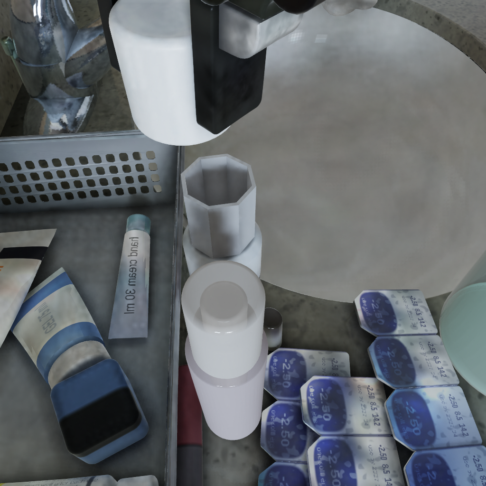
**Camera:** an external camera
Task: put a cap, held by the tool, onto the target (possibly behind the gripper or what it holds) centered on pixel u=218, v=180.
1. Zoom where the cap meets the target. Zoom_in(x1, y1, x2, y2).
zoom_in(60, 0, 350, 290)
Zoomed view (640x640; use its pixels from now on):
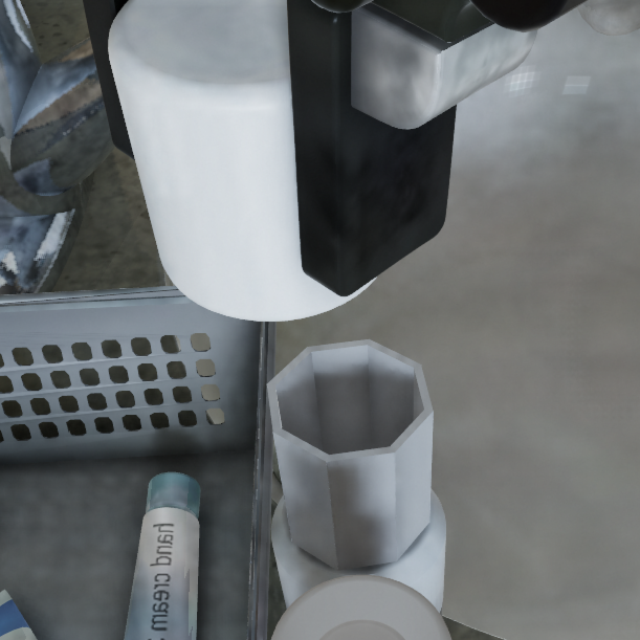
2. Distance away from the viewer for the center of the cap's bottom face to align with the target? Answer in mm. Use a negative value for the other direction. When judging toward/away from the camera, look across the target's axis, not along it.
-7
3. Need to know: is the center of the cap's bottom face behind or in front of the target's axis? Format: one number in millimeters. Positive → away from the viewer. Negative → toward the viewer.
+7
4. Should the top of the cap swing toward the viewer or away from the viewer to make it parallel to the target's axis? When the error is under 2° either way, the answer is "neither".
neither
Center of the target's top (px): (349, 397)
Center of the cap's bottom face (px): (277, 248)
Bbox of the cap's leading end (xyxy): [163, 179, 389, 327]
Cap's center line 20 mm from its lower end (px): (261, 126)
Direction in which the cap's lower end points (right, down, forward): [0.00, 0.56, 0.83]
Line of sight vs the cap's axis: 51°
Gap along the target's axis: 26 mm
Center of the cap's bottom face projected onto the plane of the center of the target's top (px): (294, 373)
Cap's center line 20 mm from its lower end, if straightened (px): (261, 124)
